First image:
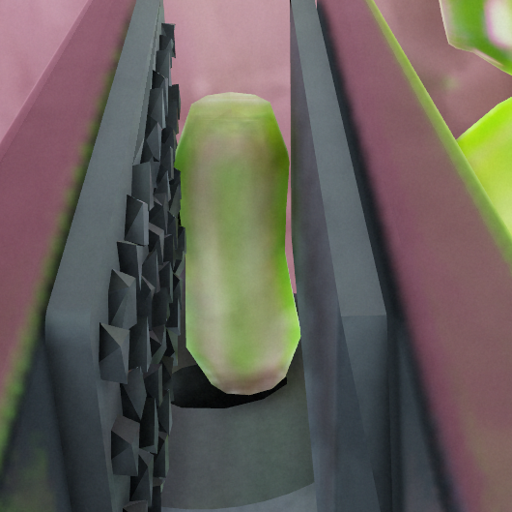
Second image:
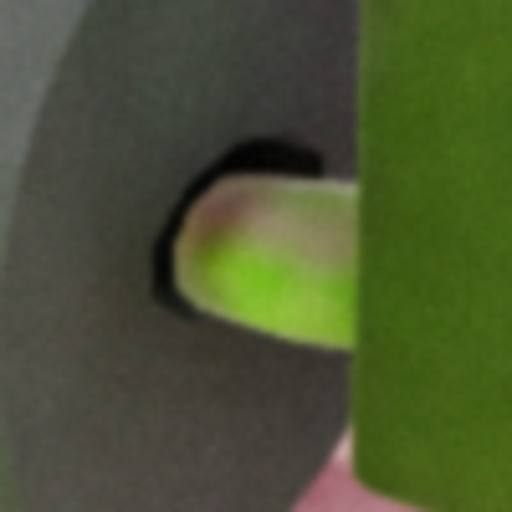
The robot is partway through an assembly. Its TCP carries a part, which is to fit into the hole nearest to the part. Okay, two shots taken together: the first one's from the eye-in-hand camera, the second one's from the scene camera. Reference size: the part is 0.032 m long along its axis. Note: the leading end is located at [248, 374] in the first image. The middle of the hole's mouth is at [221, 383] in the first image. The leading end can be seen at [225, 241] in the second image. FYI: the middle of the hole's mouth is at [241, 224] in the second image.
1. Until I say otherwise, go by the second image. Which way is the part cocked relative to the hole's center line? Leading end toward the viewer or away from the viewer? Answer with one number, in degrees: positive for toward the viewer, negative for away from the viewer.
-2.5
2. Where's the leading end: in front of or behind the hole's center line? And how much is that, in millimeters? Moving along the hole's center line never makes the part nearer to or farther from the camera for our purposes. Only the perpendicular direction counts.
in front, 2.8 mm
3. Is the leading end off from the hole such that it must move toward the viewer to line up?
no
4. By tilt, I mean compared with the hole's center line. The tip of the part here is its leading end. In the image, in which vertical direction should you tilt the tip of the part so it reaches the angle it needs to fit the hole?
Up
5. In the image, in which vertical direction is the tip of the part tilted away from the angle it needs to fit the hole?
Down
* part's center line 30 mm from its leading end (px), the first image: [217, 125]
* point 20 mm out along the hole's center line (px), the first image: [198, 219]
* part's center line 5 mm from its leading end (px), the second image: [318, 258]
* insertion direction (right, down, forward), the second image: [-0.89, -0.26, 0.38]
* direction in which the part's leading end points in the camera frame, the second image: [-0.89, -0.18, 0.42]
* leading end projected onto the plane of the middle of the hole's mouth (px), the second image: [204, 235]
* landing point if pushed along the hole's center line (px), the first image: [249, 382]
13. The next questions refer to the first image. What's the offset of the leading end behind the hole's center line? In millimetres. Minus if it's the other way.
-0.6
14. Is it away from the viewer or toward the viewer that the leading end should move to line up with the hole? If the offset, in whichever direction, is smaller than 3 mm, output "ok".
ok
